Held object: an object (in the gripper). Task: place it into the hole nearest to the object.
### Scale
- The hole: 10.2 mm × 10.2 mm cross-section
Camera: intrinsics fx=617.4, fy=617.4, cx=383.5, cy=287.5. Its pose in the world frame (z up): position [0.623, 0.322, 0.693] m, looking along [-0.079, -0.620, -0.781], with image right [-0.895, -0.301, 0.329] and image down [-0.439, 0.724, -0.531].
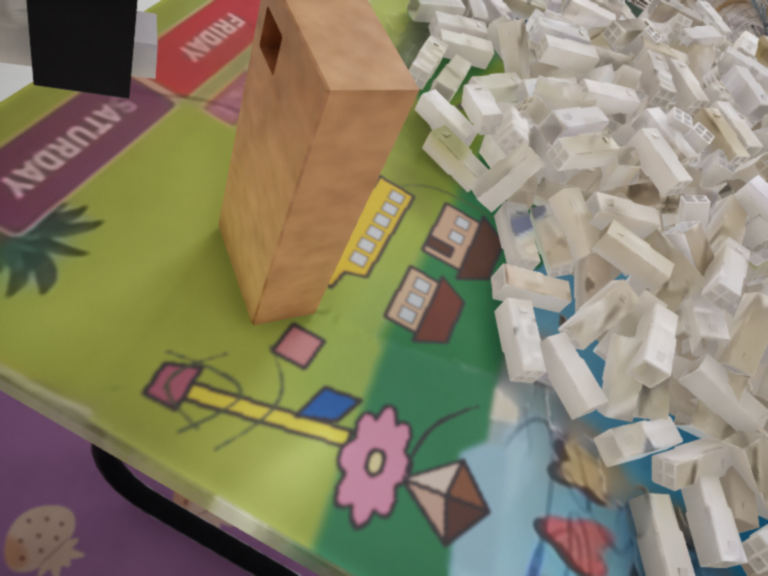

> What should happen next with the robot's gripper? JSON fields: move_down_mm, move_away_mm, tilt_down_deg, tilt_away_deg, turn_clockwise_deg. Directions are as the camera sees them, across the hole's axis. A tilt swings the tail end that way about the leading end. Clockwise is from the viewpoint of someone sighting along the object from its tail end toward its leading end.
{"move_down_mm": -1.7, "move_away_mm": 2.7, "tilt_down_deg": 7, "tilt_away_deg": -8, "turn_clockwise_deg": -8}

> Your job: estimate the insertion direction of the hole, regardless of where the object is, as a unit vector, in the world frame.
[-0.74, -0.67, 0.00]

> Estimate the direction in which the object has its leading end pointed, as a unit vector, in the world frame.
[-0.85, -0.52, 0.00]

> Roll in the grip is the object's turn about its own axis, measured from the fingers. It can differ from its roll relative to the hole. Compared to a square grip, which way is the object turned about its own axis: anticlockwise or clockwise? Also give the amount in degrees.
Clockwise, 7 degrees
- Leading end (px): (155, 46)
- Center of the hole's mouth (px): (270, 41)
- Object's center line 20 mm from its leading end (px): (37, 29)
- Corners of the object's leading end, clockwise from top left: (156, 11), (157, 47), (155, 80), (154, 46)
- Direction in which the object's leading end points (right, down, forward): [0.92, 0.00, 0.39]
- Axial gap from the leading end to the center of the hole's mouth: 24 mm
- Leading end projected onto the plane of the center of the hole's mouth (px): (275, 49)
